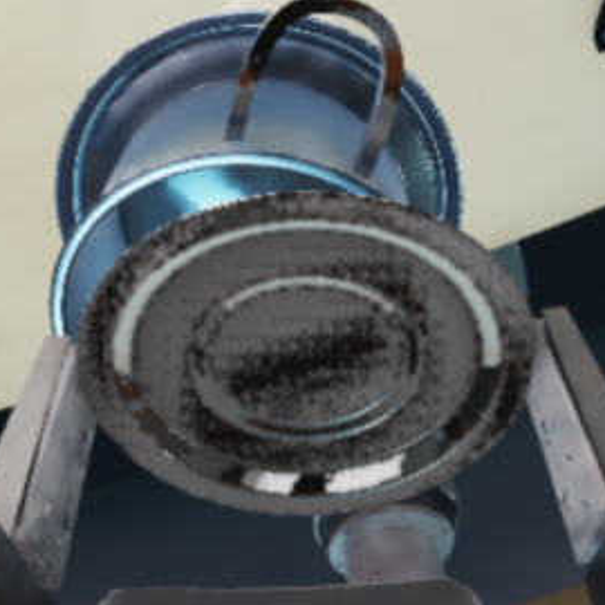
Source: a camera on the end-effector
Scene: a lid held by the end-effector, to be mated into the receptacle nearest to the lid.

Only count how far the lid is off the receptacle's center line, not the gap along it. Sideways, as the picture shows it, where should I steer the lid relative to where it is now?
Further left
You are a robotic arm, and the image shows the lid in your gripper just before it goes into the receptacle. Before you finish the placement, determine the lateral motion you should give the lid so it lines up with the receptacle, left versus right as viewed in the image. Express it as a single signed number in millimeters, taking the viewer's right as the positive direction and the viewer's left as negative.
-10.2 mm
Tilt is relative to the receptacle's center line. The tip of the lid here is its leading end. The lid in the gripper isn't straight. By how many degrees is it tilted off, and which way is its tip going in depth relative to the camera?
6°, tip toward the camera
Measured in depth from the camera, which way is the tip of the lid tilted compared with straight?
Toward the camera
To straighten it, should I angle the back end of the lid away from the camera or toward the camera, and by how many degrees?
Toward the camera, 6 degrees
